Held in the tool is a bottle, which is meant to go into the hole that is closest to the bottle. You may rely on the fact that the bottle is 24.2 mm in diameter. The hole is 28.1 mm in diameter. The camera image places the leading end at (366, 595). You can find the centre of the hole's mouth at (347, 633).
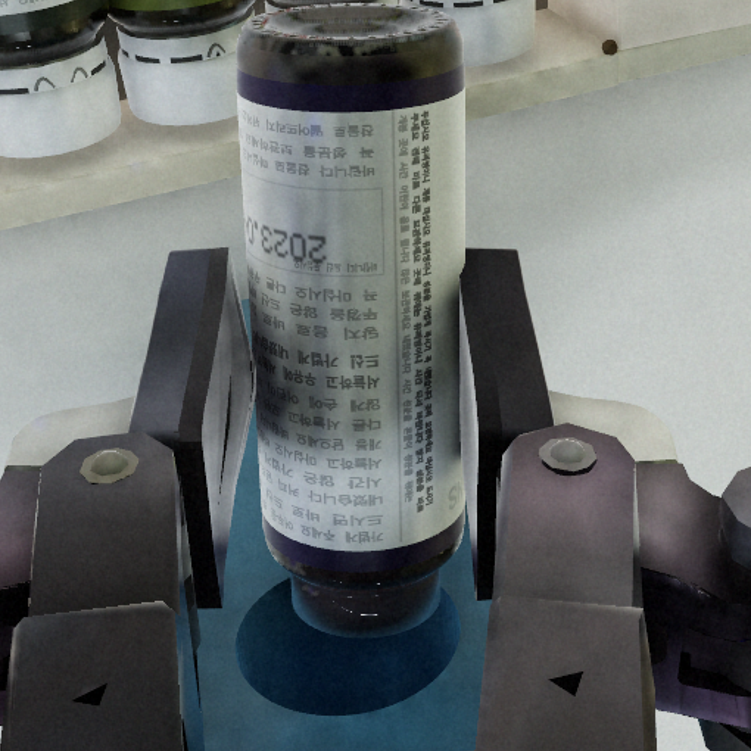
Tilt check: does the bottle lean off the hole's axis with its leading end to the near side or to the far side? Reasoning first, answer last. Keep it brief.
Leading end at (366, 595)
50 mm back along its center line: (354, 204)
If it were straight, that would be at (320, 229)
The difference has a component of 25.7 px to the far side
At about 3.99 px/mm, that's 25.7 / 3.99 = 6.4 mm
Its tail end leans asin(6.4 / 50) = 7° that way, so its leading end points to the near side
=> Near side
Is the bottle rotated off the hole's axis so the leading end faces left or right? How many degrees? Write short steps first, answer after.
Leading end at (366, 595)
50 mm back along its center line: (354, 204)
If it were straight, that would be at (320, 229)
The difference has a component of 38.8 px right
At about 9.32 px/mm, that's 38.8 / 9.32 = 4.2 mm
Its tail end leans asin(4.2 / 50) = 5° that way, so its leading end points left
=> Left, 5 degrees
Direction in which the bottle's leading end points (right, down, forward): [0.01, 0.93, 0.38]
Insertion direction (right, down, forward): [0.08, 0.86, 0.50]
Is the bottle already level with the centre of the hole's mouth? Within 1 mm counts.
No
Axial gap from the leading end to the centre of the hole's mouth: 5.8 mm
